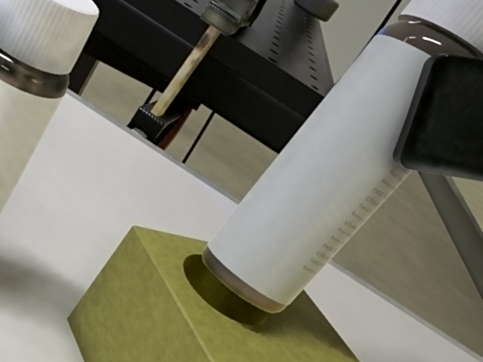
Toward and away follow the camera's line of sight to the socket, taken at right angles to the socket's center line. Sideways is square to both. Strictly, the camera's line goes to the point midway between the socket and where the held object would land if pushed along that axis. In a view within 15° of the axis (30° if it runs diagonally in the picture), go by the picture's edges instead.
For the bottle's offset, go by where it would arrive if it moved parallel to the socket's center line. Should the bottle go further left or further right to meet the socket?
left

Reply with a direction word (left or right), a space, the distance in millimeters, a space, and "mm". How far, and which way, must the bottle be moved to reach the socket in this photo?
left 1.6 mm

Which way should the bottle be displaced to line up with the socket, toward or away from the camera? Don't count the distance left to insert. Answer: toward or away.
away

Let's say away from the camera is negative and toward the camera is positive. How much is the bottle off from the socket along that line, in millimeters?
+2.6 mm

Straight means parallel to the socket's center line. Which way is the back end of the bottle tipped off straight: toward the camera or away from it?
The back end is tipped away from the camera.

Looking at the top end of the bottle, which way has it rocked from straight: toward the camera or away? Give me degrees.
Away from the camera, 13°

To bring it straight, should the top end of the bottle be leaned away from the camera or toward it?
Lean it 13 degrees toward the camera.
